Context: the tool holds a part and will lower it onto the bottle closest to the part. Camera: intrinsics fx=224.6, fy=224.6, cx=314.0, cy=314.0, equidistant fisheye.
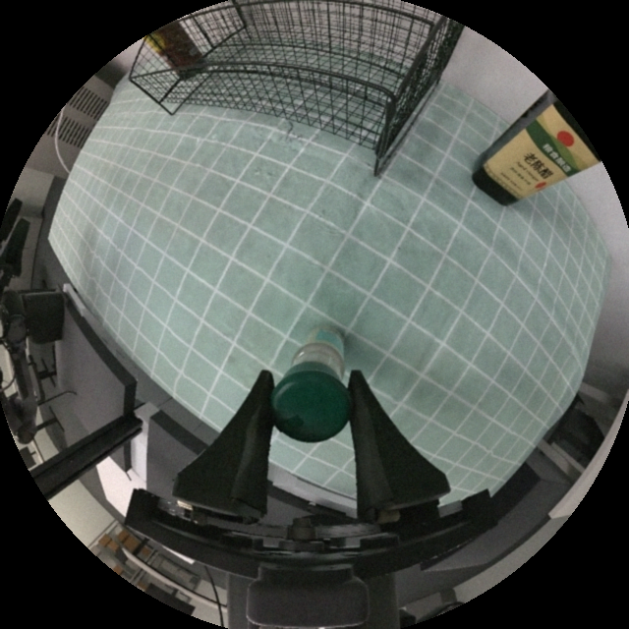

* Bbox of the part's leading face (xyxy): [280, 361, 342, 417]
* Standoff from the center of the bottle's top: 9 mm
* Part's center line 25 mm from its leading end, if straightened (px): x=303, y=415

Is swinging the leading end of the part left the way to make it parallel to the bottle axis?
No
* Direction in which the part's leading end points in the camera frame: [0.02, -0.09, 1.00]
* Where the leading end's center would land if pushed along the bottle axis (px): x=313, y=384
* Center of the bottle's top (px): x=313, y=384
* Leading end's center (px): x=311, y=390
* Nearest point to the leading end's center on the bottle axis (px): x=311, y=390
